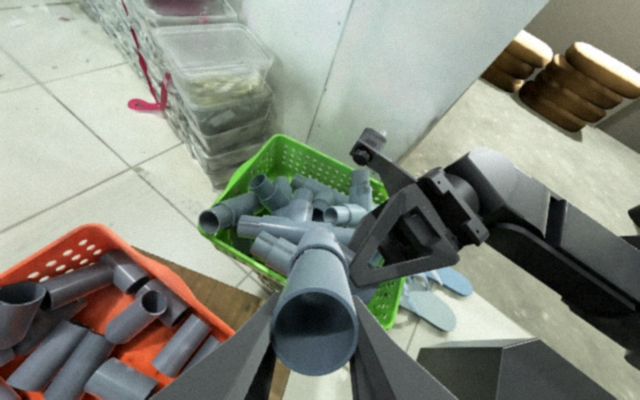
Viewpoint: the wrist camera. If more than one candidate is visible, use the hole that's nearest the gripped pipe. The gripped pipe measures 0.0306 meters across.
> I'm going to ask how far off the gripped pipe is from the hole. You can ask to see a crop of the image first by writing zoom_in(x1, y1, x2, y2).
zoom_in(240, 200, 400, 360)
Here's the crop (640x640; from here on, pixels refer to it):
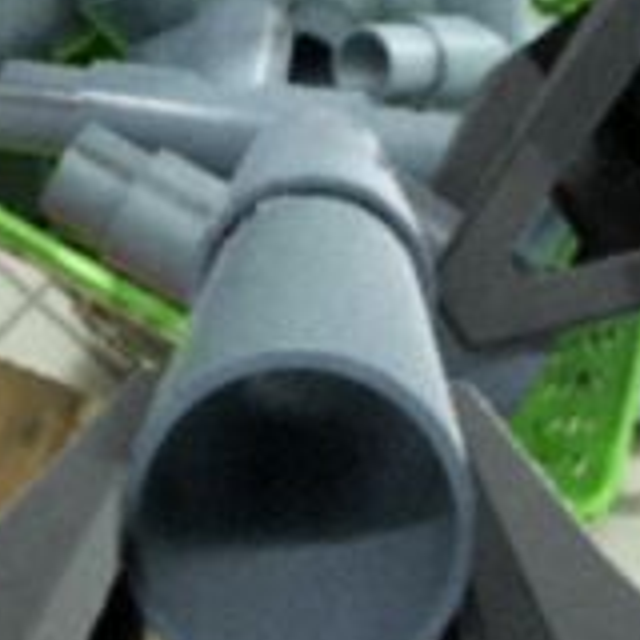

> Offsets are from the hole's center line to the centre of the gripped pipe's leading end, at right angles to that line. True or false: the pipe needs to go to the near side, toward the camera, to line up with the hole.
False

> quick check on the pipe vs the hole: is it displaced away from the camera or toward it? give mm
toward the camera, 1.5 mm

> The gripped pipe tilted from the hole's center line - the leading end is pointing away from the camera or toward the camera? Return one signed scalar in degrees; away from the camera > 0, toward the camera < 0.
-1
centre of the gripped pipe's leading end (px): [312, 302]
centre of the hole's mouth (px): [311, 297]
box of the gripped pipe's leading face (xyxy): [207, 197, 418, 407]
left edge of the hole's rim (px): [202, 294]
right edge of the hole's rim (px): [420, 301]
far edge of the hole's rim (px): [308, 407]
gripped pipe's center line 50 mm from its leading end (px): [299, 487]
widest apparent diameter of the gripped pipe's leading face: 213 px
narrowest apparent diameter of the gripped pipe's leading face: 209 px
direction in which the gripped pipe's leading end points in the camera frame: [0.02, -0.01, 1.00]
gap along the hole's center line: 7.1 mm
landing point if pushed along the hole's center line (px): [313, 287]
